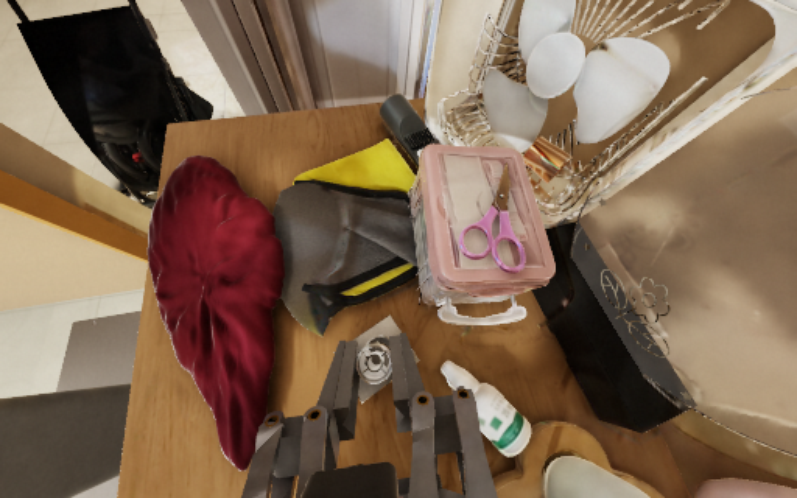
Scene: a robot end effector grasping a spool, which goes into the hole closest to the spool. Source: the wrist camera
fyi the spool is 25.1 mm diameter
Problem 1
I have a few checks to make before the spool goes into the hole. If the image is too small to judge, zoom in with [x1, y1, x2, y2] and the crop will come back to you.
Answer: [320, 240, 480, 400]
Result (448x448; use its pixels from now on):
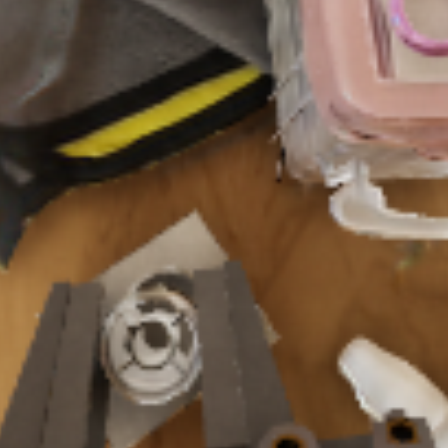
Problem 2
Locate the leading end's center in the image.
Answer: (158, 332)
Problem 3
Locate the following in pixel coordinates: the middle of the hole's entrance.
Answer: (168, 316)
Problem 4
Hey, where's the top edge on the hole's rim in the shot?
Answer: (169, 267)
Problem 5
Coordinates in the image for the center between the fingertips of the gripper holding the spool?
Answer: (152, 315)
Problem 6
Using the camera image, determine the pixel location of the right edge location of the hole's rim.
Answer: (216, 316)
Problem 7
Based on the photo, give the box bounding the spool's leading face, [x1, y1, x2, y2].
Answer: [111, 284, 204, 383]
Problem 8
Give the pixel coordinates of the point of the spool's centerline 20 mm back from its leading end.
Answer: (154, 339)
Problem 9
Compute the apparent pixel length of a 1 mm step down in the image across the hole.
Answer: 3.9
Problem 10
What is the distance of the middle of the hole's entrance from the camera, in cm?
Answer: 22.4 cm
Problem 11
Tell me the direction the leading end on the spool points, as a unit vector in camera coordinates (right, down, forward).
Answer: [-0.03, 0.31, 0.95]
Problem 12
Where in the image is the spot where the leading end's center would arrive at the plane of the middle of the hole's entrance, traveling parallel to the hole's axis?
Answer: (158, 332)
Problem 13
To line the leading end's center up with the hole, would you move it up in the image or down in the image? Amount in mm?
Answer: 4.2 mm up
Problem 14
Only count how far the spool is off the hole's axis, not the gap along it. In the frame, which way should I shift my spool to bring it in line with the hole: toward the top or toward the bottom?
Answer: top
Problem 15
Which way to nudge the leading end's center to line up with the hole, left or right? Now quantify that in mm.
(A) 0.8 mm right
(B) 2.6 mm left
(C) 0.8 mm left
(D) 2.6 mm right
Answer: D
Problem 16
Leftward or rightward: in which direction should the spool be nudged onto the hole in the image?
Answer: Rightward
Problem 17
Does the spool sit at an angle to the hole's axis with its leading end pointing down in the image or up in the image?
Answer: Up
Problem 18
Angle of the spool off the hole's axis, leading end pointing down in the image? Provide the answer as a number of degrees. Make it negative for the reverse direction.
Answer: -4
